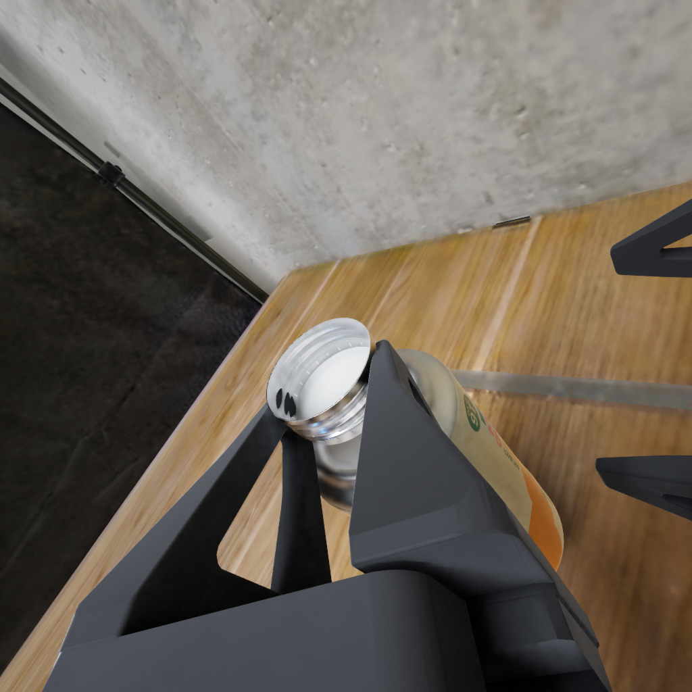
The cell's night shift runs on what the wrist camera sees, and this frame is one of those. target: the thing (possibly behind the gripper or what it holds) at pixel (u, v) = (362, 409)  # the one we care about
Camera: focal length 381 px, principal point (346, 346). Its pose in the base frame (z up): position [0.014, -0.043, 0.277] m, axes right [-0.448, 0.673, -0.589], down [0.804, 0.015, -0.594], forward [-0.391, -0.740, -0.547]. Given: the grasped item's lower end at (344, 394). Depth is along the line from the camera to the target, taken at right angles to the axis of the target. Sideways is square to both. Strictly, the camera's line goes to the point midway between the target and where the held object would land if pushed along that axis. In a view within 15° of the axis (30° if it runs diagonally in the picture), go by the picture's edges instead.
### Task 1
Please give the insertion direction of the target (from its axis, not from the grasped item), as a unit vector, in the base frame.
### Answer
[0.00, 0.00, -1.00]
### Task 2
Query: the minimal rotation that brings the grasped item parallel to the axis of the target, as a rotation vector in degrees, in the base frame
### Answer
[4, 1, 0]
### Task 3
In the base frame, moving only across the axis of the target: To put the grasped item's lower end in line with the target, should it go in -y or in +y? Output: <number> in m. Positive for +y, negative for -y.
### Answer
-0.004
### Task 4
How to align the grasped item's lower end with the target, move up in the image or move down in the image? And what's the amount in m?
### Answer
0.000 m
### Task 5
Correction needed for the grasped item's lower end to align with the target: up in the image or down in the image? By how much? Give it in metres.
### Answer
0.000 m
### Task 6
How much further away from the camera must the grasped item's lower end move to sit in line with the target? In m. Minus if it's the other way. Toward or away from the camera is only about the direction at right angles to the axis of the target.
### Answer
0.004
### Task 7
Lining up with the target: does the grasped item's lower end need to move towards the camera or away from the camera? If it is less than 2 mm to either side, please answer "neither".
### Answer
away
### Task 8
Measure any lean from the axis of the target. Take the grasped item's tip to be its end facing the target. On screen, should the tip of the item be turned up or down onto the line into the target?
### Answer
up
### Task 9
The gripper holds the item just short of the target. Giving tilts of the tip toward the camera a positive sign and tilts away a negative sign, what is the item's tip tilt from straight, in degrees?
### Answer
-3.7°
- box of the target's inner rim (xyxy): [314, 359, 416, 468]
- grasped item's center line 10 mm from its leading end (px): (328, 378)
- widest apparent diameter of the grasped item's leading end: 113 px
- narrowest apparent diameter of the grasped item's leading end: 75 px
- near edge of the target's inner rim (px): (397, 441)
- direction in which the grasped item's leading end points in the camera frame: [0.53, 0.61, 0.60]
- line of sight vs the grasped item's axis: 48.2 deg
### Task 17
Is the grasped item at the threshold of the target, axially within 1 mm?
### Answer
no
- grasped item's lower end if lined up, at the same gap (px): (339, 389)
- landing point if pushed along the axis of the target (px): (367, 415)
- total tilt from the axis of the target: 4.6 deg
